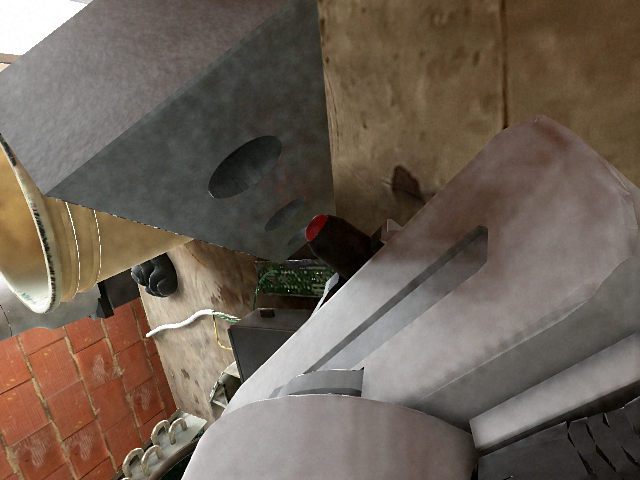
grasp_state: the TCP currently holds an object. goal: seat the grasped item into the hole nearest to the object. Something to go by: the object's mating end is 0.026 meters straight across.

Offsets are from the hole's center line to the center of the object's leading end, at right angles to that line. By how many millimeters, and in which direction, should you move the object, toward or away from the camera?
4 mm away from the camera
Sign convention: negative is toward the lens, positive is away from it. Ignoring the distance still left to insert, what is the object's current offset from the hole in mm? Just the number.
-4
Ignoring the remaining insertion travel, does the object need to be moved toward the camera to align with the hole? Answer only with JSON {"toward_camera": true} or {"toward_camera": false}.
{"toward_camera": false}
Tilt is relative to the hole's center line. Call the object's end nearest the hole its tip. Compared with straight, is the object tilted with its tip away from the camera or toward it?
It's tilted with its tip toward the camera.
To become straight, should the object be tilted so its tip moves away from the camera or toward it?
It should be tilted so its tip moves away from the camera.
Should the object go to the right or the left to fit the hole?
It should go to the left.
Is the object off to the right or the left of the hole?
It's off to the right.
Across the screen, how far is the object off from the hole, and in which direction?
8 mm to the right
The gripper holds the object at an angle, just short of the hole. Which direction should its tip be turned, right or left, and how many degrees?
Right, 14 degrees
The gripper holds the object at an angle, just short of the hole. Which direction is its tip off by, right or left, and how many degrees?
Left, 14 degrees
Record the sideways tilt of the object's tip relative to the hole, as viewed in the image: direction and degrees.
Left, 14°
